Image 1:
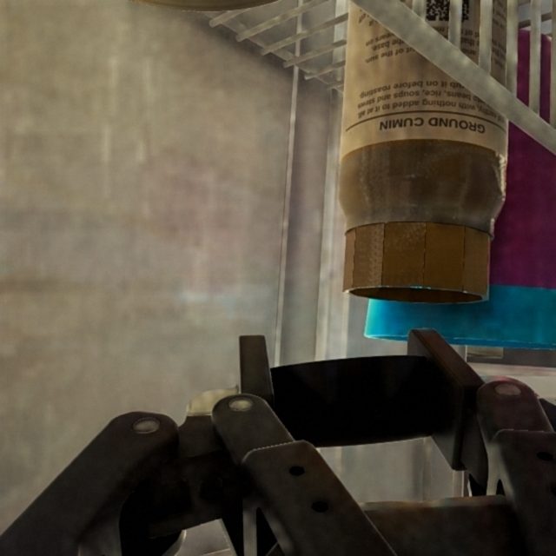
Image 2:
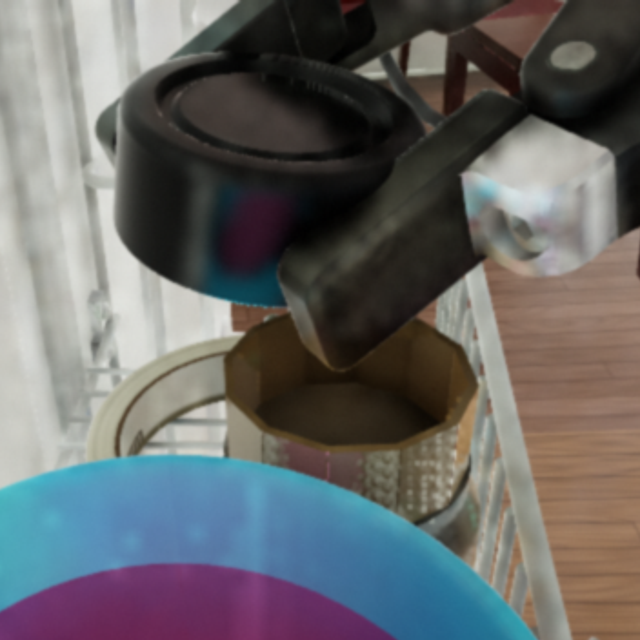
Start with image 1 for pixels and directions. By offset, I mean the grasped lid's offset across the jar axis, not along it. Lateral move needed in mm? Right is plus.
18 mm
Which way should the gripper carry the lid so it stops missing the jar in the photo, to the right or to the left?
It should carry it to the right.
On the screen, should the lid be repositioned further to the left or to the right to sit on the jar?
It should be repositioned further to the right.
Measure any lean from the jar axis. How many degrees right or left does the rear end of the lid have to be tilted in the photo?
10° left.
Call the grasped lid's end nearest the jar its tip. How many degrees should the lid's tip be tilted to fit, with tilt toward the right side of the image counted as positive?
10°
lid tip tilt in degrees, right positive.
-10
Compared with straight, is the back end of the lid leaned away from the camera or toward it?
Toward the camera
